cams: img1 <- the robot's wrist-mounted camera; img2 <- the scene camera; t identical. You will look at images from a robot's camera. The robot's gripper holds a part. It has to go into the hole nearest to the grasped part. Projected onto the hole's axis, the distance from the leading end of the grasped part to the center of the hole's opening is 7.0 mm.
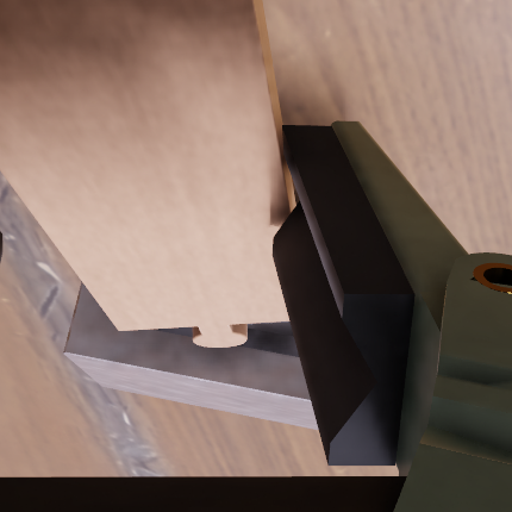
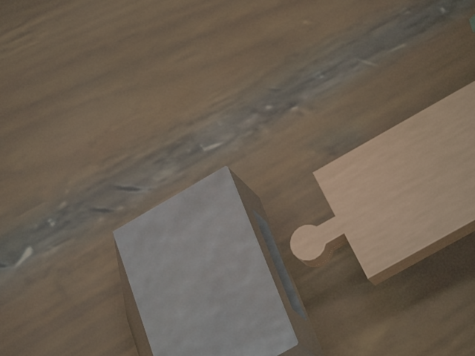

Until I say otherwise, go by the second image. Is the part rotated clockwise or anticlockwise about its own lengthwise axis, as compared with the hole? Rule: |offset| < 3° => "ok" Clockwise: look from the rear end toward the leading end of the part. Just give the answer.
anticlockwise
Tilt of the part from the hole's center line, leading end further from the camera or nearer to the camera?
nearer
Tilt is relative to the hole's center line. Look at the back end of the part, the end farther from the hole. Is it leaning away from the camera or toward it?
Away
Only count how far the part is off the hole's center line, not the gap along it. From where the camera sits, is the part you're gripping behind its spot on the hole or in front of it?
In front
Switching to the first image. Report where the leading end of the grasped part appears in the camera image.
(222, 323)
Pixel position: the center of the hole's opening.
(219, 315)
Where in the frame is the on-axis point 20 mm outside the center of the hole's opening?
(209, 292)
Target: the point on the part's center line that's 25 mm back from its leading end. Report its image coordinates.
(207, 287)
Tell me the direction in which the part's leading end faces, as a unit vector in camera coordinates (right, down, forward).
[0.14, 0.49, 0.86]
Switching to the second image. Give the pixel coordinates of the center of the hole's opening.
(279, 263)
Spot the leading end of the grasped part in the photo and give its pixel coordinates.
(296, 254)
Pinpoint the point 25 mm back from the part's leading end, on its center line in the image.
(366, 215)
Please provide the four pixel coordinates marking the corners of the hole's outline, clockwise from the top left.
(251, 207), (266, 222), (307, 321), (292, 308)
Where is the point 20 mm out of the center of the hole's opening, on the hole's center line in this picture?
(333, 233)
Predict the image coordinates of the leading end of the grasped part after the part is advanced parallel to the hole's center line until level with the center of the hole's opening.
(277, 265)
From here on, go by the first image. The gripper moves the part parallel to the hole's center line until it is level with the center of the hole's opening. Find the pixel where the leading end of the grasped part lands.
(225, 330)
